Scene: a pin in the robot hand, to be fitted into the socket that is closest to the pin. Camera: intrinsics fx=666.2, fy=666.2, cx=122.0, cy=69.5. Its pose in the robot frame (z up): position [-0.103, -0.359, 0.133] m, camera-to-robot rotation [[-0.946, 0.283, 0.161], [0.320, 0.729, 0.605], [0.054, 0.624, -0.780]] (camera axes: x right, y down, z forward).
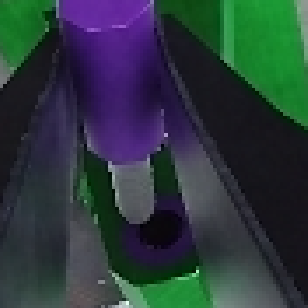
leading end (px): (138, 212)
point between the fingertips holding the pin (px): (112, 32)
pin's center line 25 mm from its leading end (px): (127, 145)
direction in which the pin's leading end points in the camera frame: [0.10, 0.67, 0.74]
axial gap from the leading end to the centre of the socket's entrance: 4.3 mm
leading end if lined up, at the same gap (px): (155, 217)
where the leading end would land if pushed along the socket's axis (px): (144, 224)
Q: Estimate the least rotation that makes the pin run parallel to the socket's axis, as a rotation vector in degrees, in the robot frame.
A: [10, 0, 12]
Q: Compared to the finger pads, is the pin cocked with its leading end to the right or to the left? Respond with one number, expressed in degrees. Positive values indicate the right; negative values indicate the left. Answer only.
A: 0
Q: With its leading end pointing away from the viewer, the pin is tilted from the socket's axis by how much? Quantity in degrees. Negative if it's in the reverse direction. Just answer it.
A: 13
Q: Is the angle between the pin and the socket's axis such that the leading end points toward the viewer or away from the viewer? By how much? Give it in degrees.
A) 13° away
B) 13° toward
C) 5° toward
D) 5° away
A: A
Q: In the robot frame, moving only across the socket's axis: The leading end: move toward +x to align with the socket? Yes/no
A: no
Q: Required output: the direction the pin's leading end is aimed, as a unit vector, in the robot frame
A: [0.21, 0.96, -0.16]
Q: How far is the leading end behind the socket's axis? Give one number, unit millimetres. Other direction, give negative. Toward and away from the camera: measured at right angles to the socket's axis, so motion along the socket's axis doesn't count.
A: 3.5
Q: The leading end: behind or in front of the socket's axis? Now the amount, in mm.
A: 3.5 mm behind
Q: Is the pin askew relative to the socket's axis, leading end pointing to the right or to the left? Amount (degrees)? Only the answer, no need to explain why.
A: 9° left
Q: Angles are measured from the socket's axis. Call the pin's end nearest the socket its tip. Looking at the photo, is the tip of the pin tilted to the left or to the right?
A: To the left.
